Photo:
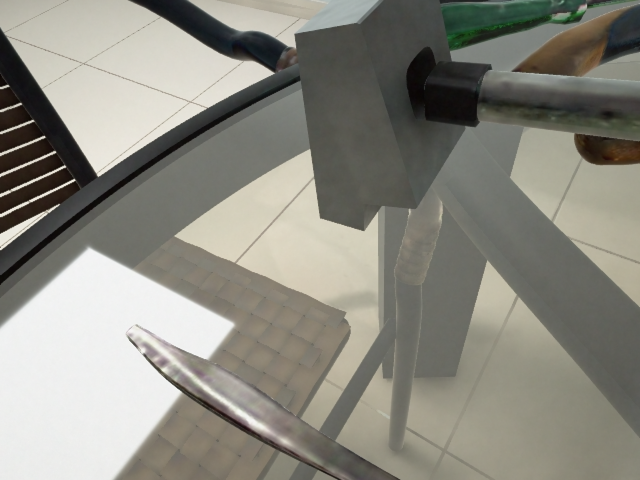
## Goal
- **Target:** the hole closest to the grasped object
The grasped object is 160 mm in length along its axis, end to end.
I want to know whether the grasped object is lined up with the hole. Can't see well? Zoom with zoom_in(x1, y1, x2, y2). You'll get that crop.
zoom_in(350, 0, 620, 270)
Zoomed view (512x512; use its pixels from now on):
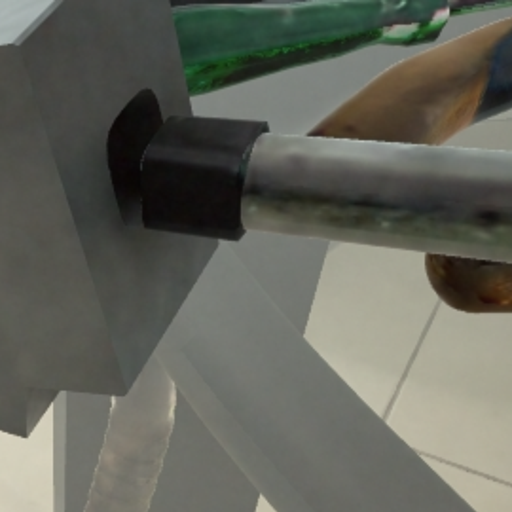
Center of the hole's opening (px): (140, 159)
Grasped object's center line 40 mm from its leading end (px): (465, 203)
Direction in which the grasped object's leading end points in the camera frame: [-0.85, -0.24, 0.47]
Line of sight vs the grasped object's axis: 70.9 degrees
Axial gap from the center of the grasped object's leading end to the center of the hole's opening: 1.8 mm
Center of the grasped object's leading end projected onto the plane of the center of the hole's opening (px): (142, 173)
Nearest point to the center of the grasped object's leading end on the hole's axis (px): (151, 158)
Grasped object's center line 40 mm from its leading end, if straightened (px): (469, 152)
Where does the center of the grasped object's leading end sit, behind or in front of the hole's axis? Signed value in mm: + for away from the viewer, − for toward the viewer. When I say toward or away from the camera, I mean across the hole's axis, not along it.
0.6
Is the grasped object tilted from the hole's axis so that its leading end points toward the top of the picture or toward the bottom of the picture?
Up
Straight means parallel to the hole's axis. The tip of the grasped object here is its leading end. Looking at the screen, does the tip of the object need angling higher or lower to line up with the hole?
Lower
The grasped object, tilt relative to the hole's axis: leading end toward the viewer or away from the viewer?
Toward
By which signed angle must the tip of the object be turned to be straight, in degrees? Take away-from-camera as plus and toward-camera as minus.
+6.6°
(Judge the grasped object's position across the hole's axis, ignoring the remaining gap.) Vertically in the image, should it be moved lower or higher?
Higher
